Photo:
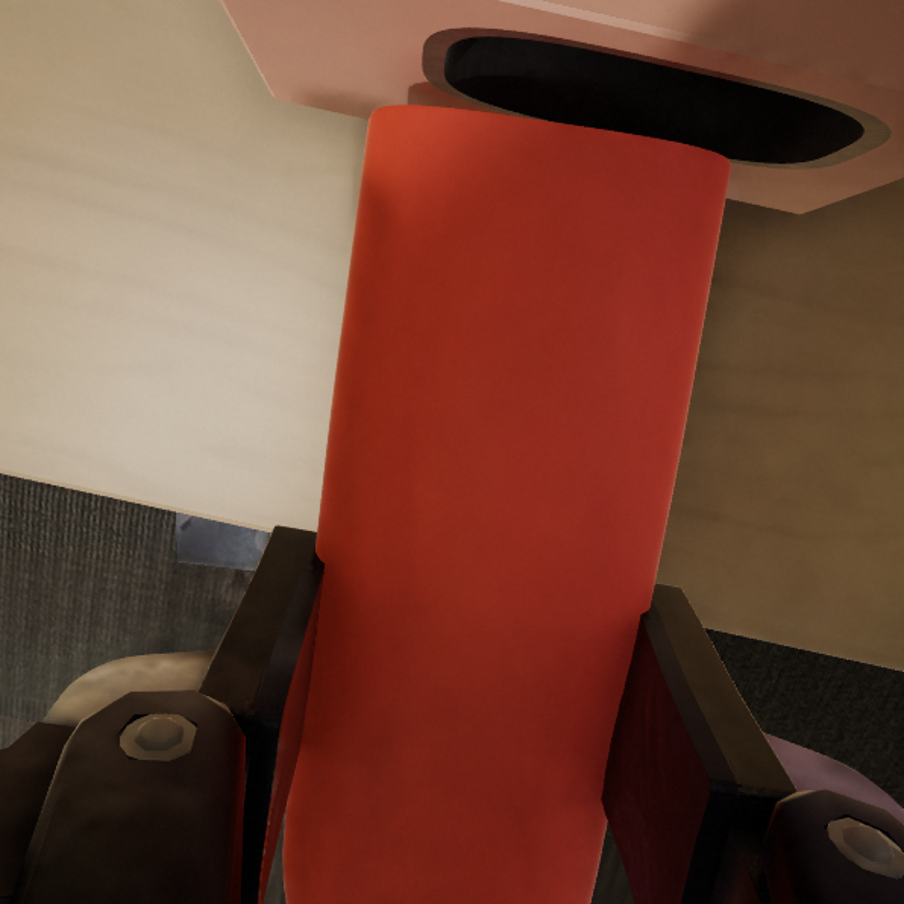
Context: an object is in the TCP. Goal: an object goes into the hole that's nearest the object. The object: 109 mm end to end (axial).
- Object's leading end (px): [545, 147]
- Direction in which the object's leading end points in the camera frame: [0.14, -0.99, -0.09]
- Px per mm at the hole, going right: 9.5
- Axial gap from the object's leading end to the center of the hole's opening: 4.7 mm
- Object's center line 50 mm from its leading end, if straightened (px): [453, 566]

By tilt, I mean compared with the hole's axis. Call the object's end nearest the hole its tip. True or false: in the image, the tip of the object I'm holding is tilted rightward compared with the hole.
False

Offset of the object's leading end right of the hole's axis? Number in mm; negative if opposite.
-9.4

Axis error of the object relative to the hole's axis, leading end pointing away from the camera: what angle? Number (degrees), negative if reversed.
-1

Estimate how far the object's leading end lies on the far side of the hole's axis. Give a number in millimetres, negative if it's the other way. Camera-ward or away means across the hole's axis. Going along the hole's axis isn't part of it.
4.2

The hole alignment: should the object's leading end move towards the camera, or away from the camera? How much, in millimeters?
Towards, 4.2 mm
